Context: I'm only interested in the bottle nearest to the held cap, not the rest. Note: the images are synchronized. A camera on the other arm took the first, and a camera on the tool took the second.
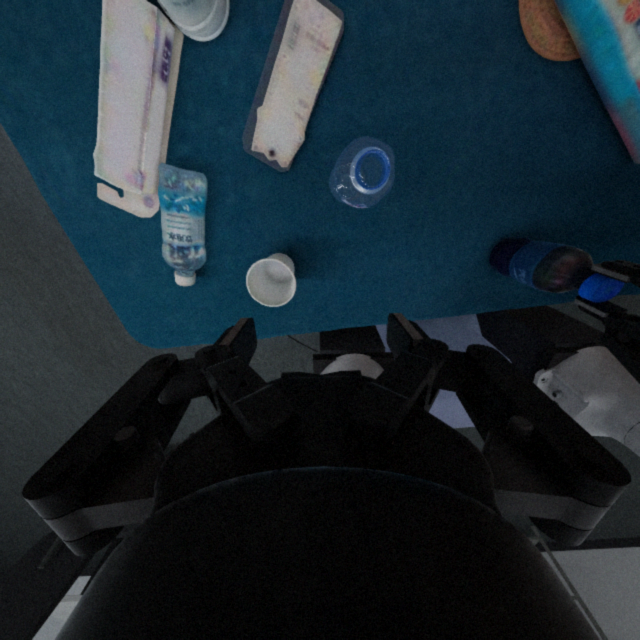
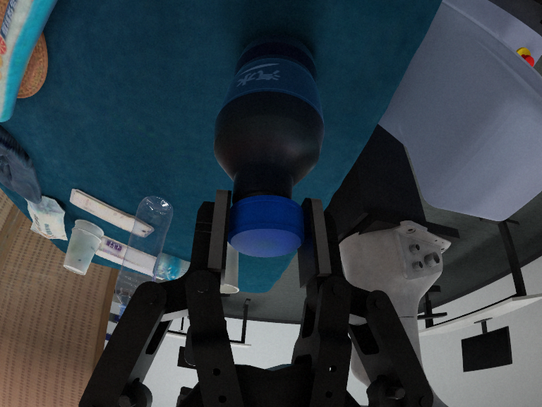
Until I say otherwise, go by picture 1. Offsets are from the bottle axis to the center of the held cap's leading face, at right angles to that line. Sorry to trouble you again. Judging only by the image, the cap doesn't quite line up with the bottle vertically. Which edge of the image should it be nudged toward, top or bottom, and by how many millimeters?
Top, 3.1 mm

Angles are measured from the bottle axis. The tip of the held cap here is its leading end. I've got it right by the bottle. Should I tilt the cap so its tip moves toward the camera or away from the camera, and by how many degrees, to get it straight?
Tip away from the camera, 3°

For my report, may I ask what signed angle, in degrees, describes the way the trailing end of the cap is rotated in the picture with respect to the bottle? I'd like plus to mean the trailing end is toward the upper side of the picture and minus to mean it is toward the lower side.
-4°
